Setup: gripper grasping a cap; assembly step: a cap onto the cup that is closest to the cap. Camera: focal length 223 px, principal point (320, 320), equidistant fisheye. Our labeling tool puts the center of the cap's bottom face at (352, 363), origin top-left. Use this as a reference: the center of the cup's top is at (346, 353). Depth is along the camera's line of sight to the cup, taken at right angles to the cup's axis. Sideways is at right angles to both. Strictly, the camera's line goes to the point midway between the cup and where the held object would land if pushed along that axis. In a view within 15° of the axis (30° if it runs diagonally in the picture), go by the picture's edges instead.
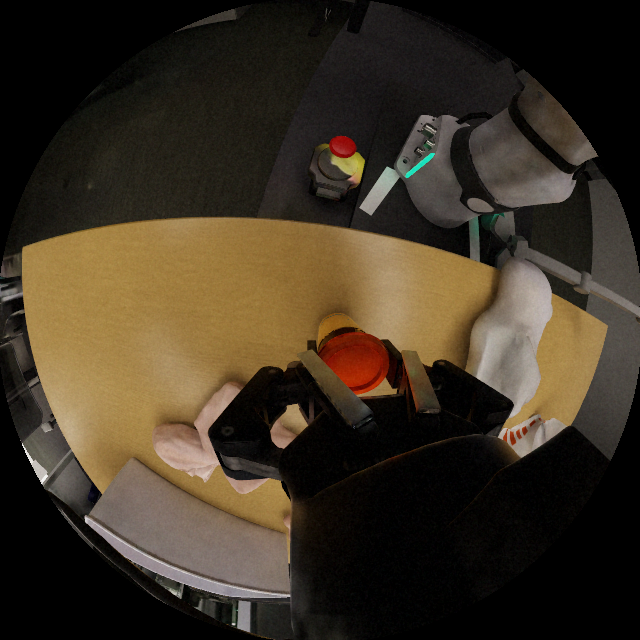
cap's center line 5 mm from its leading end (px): (354, 368)
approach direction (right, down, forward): [-0.10, -0.24, 0.96]
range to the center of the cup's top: 17.4 cm
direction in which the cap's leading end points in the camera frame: [-0.08, -0.45, 0.89]
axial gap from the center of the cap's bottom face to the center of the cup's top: 19.2 mm
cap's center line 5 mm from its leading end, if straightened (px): (354, 367)
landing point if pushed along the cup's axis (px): (346, 353)
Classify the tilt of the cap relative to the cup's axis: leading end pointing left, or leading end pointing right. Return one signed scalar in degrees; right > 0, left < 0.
+7
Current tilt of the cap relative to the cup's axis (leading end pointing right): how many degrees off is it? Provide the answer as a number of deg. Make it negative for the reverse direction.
+7
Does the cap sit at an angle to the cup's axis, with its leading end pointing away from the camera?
no
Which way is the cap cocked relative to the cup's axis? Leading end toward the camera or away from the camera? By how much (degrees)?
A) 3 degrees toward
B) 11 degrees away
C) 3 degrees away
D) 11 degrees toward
D
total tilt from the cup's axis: 13 degrees
